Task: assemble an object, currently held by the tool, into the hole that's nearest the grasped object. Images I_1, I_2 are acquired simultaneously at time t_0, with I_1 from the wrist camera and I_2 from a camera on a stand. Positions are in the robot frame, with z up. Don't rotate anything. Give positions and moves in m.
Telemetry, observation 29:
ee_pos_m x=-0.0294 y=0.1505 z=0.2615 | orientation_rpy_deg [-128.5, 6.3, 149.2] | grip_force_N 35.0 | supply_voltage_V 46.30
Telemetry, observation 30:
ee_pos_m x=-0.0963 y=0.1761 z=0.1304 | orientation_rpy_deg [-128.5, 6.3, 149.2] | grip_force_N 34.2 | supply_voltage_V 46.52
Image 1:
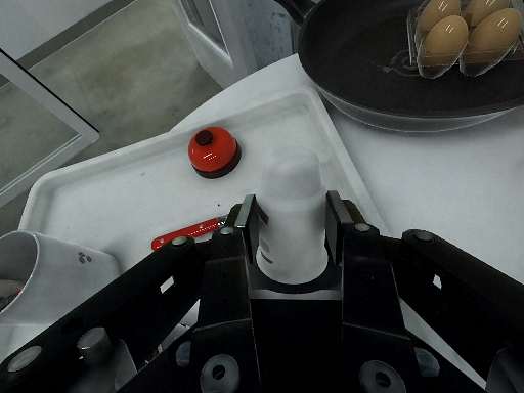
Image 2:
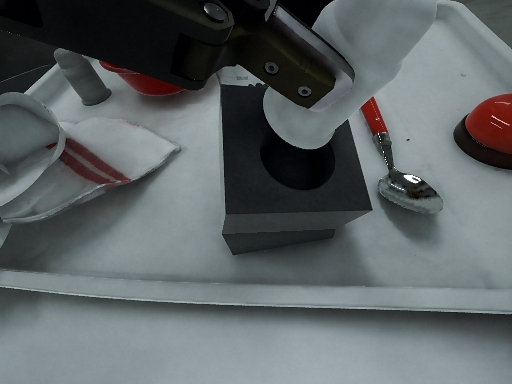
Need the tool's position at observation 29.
x=-0.0294 y=0.1505 z=0.2615
